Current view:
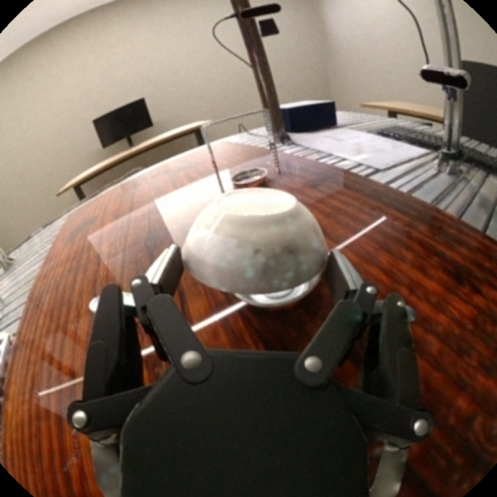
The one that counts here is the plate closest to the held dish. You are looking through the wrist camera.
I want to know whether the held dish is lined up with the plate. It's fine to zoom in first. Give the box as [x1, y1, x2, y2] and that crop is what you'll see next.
[110, 150, 370, 410]
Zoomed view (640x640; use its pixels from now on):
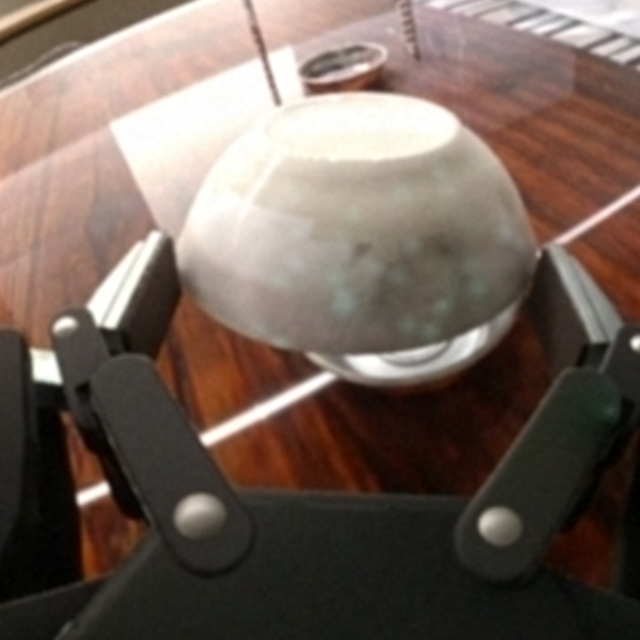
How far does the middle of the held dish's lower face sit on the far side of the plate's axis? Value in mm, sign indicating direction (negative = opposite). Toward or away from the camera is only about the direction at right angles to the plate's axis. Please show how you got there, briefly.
Lower end at (358, 232), plate at (402, 285)
Gap along the axis ≈ 29.3 mm
Pushed straight on, it lands at (376, 304)
Its miss has a component of 13.3 px closer to the camera
Scale that way ≈ 2.22 px/mm
Offset = 13.3 / 2.22 = 6.0 mm
Final answer: -6.0
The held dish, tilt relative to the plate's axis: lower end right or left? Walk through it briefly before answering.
Lower end at (358, 232)
30 mm back along its center line: (358, 129)
If it were straight, that would be at (334, 138)
The difference has a component of 25.3 px right
At about 4.02 px/mm, that's 25.3 / 4.02 = 6.3 mm
Its back end leans asin(6.3 / 30) = 12° that way, so its lower end points left
Final answer: left
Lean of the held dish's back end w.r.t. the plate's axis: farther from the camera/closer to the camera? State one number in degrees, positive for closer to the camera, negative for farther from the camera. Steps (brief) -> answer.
If it were straight, the held dish would be seen about 53° from end-on
It's seen about 59° from end-on
Its back end leans 59 - 53 = 6° farther from the camera, so its lower end points closer to the camera
Final answer: -6
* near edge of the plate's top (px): (425, 380)
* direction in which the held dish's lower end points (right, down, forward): [0.01, 0.85, 0.52]
